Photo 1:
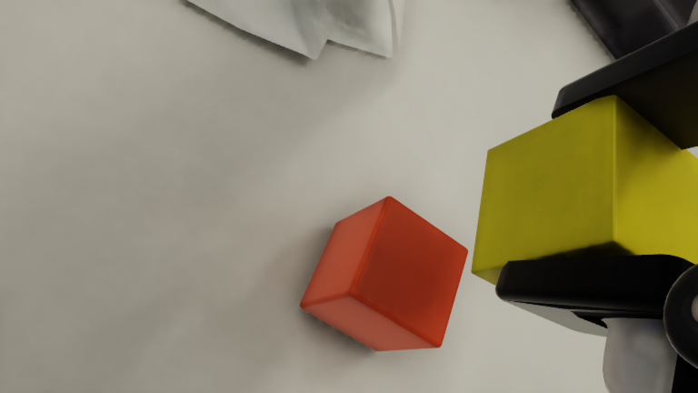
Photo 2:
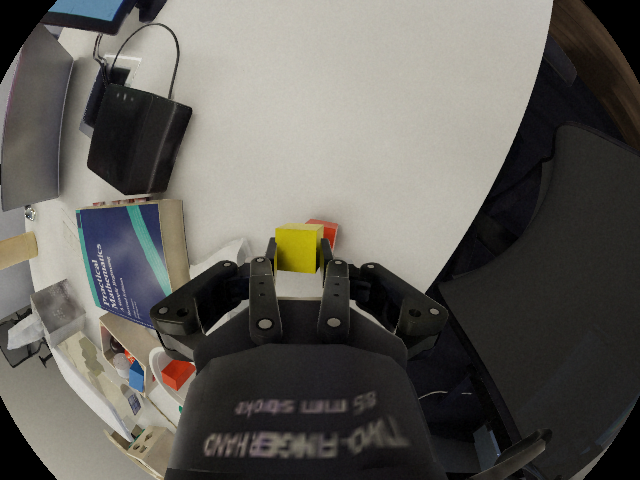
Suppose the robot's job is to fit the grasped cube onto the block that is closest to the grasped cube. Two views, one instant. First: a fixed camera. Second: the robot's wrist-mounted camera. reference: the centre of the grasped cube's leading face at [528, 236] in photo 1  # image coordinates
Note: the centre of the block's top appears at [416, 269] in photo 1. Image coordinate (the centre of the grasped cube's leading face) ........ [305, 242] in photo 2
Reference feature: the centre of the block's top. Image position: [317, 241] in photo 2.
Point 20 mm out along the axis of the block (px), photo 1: [469, 253]
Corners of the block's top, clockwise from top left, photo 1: [389, 192], [471, 249], [443, 349], [350, 293]
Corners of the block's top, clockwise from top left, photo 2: [303, 223], [335, 229], [330, 260], [299, 253]
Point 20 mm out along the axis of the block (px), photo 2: [313, 247]
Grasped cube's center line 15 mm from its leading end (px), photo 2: [300, 246]
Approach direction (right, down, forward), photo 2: [0.16, -0.23, 0.96]
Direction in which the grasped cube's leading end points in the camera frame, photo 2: [0.17, -0.20, 0.97]
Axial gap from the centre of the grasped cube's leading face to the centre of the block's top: 30.4 mm
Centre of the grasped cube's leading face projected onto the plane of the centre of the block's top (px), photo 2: [312, 234]
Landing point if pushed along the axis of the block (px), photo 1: [438, 262]
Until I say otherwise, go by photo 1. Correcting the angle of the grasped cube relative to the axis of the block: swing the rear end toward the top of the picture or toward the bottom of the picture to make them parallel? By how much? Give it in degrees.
0.9° up
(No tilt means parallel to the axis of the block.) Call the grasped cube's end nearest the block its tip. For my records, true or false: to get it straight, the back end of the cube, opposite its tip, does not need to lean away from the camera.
True
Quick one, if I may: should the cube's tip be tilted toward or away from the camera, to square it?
Away
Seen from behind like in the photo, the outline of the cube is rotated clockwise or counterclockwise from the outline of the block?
counterclockwise
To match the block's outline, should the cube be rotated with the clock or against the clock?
with
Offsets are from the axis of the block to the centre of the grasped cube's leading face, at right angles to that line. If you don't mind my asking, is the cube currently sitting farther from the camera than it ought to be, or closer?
farther
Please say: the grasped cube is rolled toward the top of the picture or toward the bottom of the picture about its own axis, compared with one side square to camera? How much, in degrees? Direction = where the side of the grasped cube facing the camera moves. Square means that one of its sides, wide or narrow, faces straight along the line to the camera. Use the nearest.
33.5° up
